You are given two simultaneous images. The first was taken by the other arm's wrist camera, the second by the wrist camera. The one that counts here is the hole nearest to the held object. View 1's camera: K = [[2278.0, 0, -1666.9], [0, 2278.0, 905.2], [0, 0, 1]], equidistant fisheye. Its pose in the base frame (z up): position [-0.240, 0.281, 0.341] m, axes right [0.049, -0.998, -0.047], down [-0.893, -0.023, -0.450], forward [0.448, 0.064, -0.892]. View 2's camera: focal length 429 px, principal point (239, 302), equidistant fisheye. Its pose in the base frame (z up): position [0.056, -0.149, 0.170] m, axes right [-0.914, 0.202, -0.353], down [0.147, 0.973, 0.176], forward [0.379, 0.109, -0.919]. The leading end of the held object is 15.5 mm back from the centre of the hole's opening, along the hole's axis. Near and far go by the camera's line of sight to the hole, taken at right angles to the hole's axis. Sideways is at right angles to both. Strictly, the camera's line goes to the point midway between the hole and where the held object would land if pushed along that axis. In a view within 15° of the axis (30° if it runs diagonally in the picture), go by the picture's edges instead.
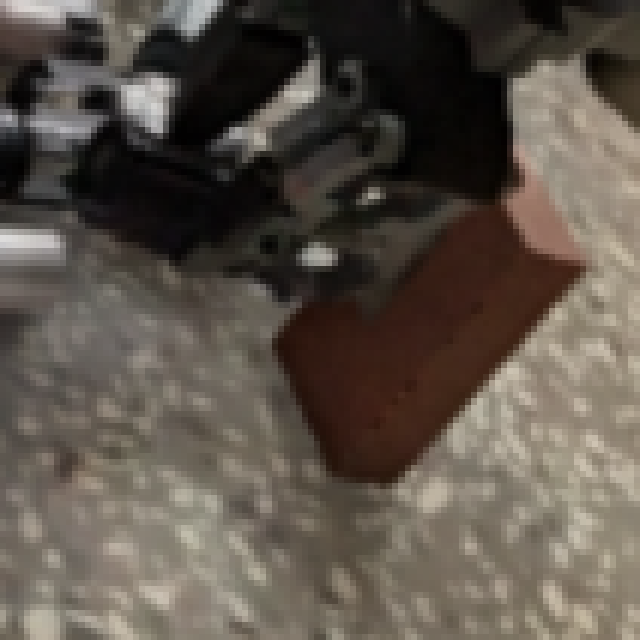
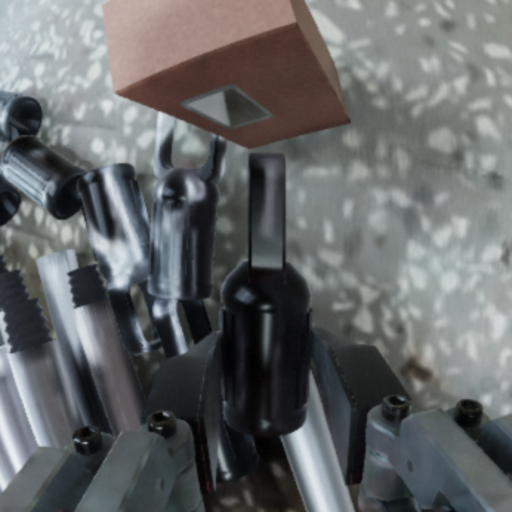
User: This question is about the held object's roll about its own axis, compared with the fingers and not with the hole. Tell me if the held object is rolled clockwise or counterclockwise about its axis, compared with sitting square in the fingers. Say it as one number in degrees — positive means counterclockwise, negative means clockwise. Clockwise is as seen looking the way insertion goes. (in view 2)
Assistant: 2

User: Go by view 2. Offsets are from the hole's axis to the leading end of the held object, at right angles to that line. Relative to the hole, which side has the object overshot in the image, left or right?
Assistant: Right

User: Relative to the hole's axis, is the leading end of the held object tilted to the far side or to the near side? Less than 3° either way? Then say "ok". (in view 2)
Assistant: near side

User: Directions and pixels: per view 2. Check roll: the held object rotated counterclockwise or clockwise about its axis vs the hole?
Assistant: clockwise

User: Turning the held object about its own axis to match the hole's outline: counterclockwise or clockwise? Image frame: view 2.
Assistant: counterclockwise
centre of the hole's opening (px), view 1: (394, 253)
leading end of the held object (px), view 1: (358, 273)
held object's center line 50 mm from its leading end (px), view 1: (208, 207)
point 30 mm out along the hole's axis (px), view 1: (319, 234)
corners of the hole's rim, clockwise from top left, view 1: (415, 191), (439, 233), (373, 314), (351, 272)
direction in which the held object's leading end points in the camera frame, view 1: [0.96, 0.23, -0.19]
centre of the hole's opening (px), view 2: (231, 110)
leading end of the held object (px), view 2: (266, 155)
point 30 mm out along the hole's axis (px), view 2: (252, 207)
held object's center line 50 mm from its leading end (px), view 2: (262, 323)
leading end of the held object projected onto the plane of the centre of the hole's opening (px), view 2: (255, 106)
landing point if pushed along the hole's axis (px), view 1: (397, 282)
